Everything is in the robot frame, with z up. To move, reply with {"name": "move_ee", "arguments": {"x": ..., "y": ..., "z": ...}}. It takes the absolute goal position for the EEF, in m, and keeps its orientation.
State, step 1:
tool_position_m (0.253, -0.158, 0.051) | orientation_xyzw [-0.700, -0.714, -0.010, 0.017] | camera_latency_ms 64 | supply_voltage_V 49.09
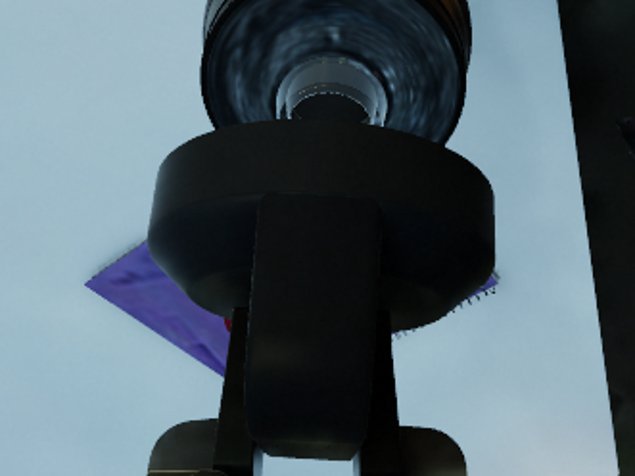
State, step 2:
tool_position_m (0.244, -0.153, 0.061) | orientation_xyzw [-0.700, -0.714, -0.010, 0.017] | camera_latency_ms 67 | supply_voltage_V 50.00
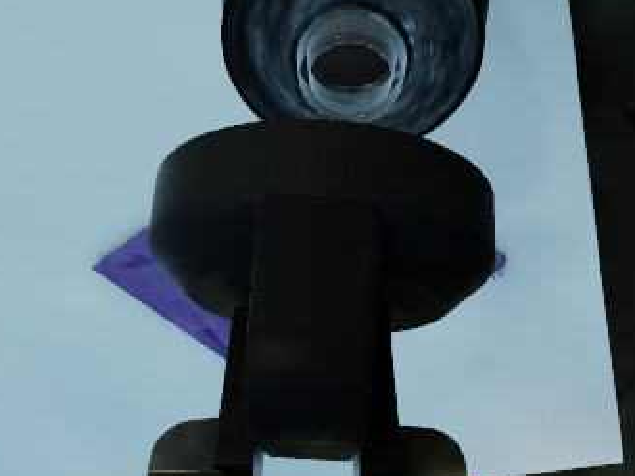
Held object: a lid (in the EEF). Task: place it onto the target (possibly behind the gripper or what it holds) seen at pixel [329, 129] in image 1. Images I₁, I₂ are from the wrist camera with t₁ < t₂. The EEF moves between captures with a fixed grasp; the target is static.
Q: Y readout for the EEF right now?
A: -0.153 m
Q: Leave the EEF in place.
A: {"name": "move_ee", "arguments": {"x": 0.244, "y": -0.153, "z": 0.061}}
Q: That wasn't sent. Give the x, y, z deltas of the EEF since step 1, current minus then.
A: (-0.009, 0.005, 0.010)
